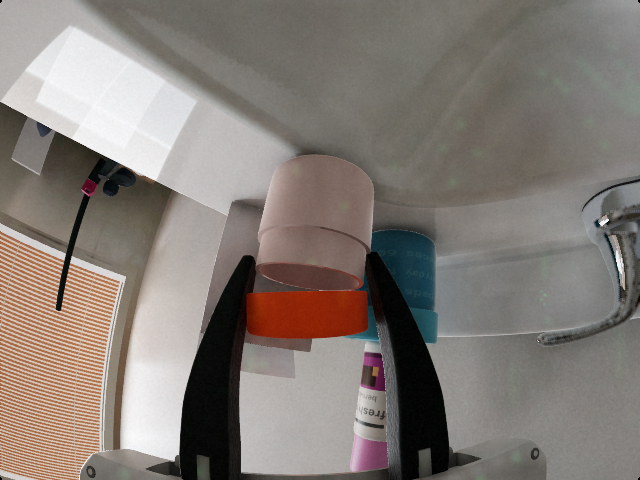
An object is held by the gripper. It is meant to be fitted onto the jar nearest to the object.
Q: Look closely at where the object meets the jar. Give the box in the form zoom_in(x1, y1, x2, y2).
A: zoom_in(220, 200, 430, 410)
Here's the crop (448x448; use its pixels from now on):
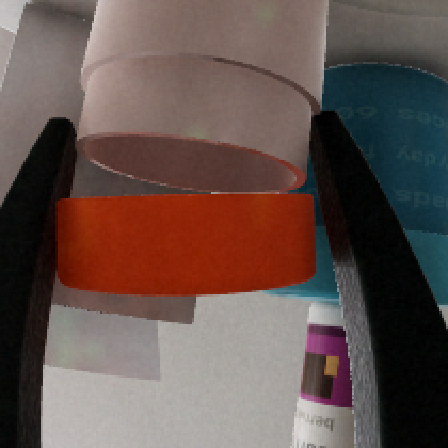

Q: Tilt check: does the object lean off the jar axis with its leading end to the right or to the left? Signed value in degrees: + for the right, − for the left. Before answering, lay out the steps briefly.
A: Leading end at [185, 200]
10 mm back along its center line: [186, 246]
If it were straight, that would be at [178, 246]
The difference has a component of 8.0 px to the right
At about 4.7 px/mm, that's 8.0 / 4.7 = 1.7 mm
Its back end leans asin(1.7 / 10) = 10° that way, so its leading end points to the left
Final answer: -10

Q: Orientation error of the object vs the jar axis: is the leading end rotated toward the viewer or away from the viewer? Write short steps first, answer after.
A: If it were straight, the object would be seen about 81° from end-on
It's seen about 88° from end-on
Its back end leans 88 - 81 = 7° away from the viewer, so its leading end points toward the viewer
Final answer: toward

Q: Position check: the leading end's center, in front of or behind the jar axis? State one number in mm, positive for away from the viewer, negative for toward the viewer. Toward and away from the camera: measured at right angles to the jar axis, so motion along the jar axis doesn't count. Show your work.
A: Leading end at [185, 200], jar at [189, 168]
Gap along the axis ≈ 7.0 mm
Pushed straight on, it lands at [189, 169]
Its miss has a component of 1.0 px away from the viewer
Scale that way ≈ 1.0 px/mm
Offset = 1.0 / 1.0 = 1.0 mm
Final answer: 1.0
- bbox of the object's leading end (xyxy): [57, 193, 313, 205]
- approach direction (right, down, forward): [0.13, -0.92, 0.36]
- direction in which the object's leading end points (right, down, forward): [-0.03, -0.97, 0.23]
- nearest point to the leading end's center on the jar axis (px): [184, 199]
